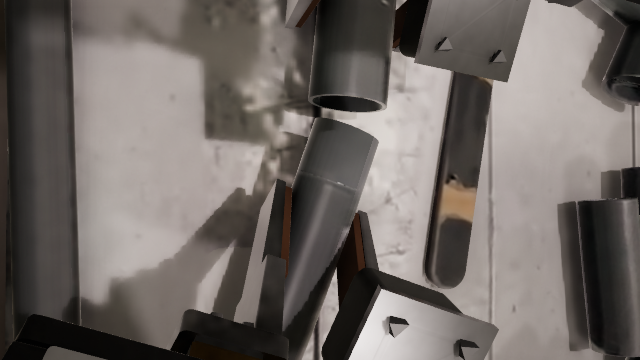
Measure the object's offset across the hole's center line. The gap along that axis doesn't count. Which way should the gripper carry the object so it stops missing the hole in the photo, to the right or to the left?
It should carry it to the left.

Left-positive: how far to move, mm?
1.0 mm

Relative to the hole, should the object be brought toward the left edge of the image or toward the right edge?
It should be brought toward the left edge.

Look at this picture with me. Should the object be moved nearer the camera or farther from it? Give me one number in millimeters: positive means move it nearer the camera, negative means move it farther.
-10.8 mm

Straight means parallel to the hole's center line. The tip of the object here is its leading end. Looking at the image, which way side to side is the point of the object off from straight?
Right

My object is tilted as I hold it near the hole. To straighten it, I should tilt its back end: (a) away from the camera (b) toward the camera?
a

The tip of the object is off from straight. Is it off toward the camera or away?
away

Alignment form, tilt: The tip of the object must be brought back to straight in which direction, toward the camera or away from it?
The tip must be brought back 2.6° toward the camera.
